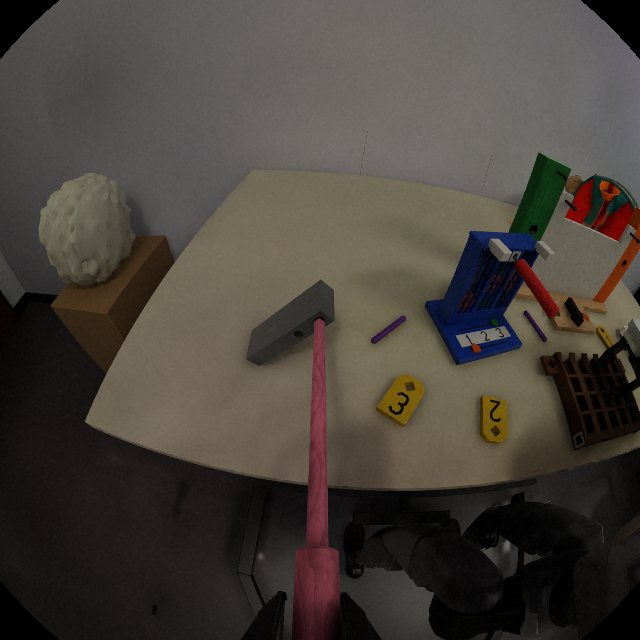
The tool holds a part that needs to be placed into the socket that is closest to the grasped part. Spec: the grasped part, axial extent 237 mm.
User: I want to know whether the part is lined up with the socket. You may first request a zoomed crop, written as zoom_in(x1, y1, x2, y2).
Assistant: zoom_in(270, 280, 370, 380)
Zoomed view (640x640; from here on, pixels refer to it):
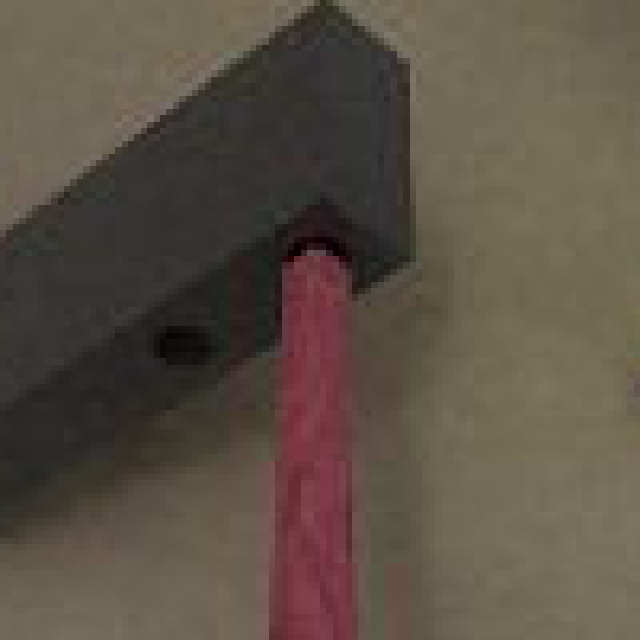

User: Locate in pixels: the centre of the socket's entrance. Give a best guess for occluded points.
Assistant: [319, 260]

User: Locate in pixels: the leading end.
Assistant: [316, 256]

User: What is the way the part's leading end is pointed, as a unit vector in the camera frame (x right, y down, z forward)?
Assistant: [0.00, -0.48, 0.88]

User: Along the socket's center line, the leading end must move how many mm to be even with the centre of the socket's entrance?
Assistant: 1.1 mm

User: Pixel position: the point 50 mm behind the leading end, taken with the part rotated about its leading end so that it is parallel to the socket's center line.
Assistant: [310, 553]

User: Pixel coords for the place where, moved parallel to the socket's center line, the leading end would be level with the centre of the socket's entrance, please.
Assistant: [316, 250]

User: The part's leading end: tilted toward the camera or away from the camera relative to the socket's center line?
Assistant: away

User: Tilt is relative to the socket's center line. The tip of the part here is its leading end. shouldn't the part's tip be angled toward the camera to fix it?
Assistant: yes

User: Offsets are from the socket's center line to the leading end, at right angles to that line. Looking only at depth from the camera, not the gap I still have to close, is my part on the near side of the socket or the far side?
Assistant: It's on the near side.

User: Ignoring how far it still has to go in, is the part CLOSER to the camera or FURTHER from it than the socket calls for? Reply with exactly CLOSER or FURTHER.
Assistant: CLOSER
